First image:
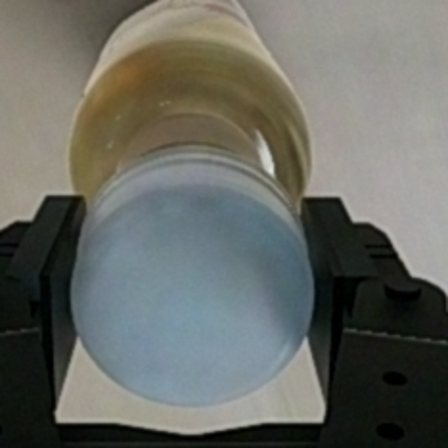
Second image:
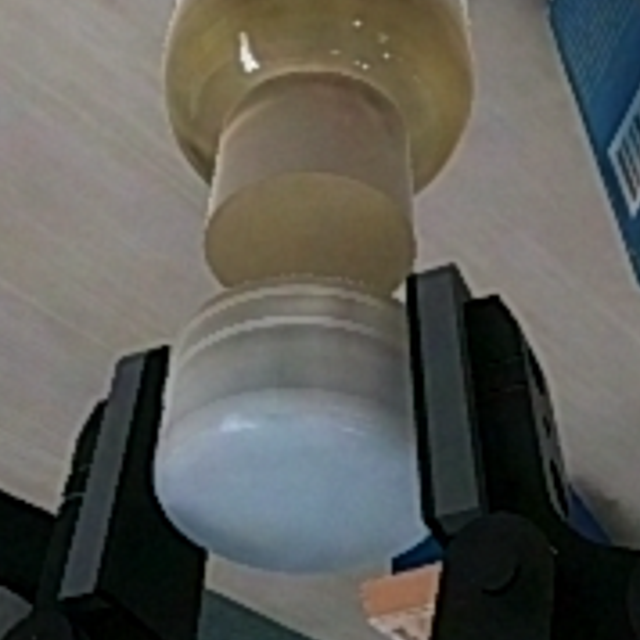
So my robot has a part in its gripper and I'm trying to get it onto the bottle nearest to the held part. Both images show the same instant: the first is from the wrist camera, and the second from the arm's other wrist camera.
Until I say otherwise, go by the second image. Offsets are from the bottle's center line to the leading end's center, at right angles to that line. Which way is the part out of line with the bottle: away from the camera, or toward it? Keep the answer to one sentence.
It is out of line away from the camera.
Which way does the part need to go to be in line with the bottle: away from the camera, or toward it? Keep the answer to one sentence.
It needs to go toward the camera.
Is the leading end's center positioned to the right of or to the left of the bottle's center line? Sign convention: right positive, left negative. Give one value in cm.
0.07
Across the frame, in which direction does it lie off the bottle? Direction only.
right
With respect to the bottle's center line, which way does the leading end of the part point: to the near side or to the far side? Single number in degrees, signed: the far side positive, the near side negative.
1
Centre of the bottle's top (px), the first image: (190, 222)
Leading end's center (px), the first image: (192, 252)
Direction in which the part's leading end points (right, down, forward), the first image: [-0.04, -0.29, 0.96]
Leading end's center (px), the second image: (308, 369)
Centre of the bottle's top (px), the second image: (309, 250)
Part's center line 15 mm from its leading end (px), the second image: (303, 462)
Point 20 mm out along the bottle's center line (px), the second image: (304, 352)
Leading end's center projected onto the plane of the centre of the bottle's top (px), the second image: (313, 259)
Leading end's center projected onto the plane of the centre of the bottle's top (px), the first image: (192, 211)
